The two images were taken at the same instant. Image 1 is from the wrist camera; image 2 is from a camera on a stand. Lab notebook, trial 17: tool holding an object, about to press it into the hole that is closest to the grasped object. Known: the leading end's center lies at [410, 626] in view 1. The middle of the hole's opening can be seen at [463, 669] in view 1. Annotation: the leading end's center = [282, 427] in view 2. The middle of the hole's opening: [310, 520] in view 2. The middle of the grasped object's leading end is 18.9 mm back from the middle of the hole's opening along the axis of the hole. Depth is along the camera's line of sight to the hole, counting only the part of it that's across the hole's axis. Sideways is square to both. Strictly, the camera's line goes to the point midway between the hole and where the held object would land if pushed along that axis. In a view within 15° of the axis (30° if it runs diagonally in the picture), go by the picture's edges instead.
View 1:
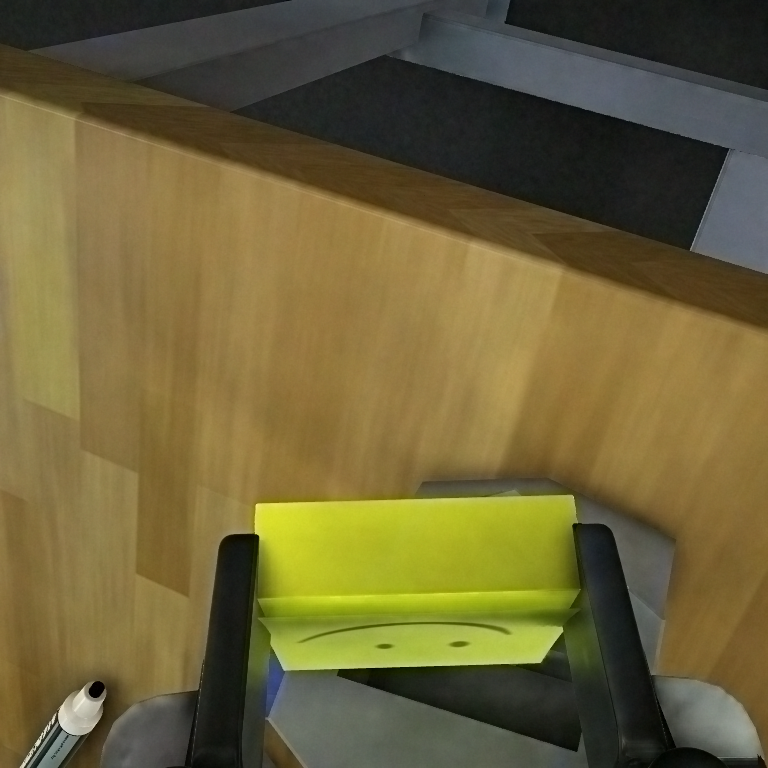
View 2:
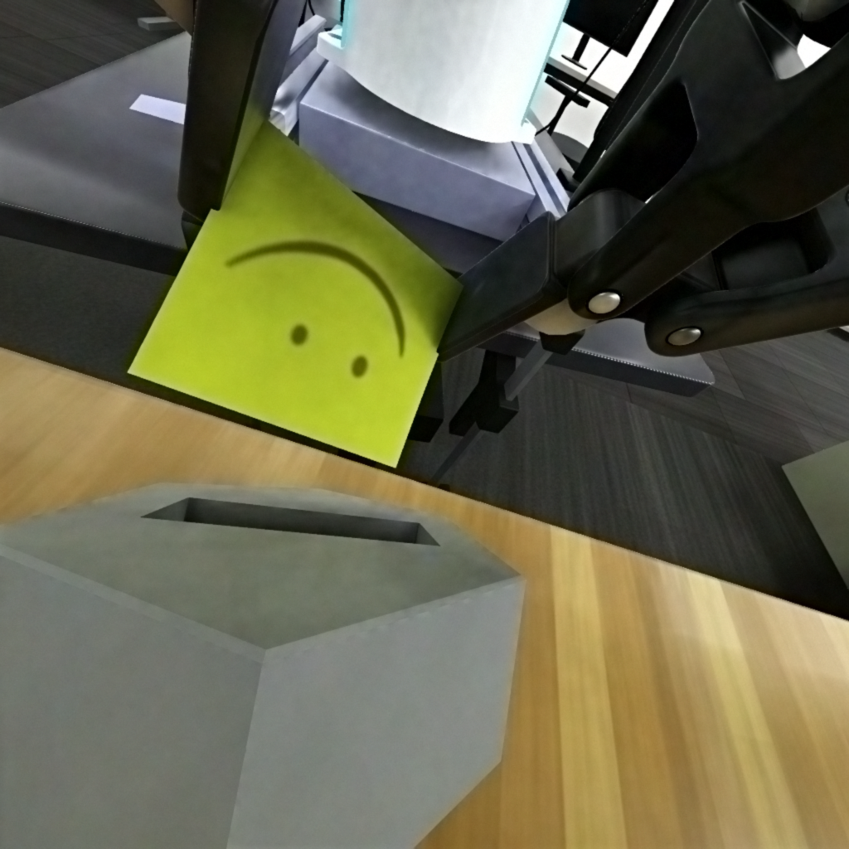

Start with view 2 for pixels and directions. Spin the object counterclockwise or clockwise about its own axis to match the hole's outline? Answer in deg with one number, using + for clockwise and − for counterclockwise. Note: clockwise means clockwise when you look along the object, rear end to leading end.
20
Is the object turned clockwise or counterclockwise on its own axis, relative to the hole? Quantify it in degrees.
20° counterclockwise
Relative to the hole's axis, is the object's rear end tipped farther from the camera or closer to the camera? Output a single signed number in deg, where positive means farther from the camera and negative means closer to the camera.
1
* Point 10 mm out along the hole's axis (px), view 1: [457, 657]
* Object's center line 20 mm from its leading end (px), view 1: [412, 598]
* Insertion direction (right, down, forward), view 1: [0.19, 0.52, 0.83]
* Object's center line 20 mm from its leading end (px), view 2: [317, 345]
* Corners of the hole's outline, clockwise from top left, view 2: [139, 517], [188, 497], [419, 523], [440, 546]
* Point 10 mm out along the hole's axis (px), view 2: [318, 475]
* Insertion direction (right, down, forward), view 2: [-0.17, 0.98, -0.08]
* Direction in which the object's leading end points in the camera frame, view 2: [-0.33, 0.93, -0.15]
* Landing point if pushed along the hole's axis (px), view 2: [264, 514]
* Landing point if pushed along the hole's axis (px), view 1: [424, 651]
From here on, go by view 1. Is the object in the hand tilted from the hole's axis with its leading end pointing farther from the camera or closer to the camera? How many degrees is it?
6° farther
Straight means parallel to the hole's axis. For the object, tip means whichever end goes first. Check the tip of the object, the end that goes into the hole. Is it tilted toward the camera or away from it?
Away from it
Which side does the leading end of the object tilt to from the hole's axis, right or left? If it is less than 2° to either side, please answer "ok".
Left
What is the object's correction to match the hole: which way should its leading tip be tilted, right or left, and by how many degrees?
Right, 9 degrees
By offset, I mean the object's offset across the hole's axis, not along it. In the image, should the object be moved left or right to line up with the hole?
Right
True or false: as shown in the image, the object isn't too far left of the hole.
False
